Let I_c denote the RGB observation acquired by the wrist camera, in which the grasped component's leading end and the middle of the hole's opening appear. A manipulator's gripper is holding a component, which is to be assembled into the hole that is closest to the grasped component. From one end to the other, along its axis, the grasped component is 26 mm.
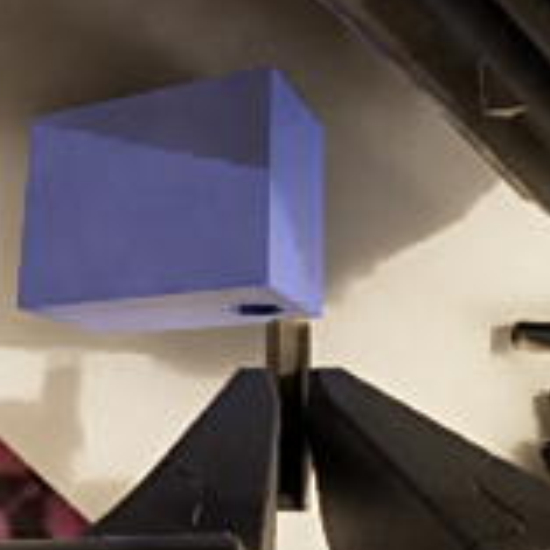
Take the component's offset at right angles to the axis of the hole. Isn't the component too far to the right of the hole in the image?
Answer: Yes
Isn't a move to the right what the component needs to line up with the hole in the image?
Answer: No
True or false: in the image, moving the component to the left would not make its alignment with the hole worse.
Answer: True
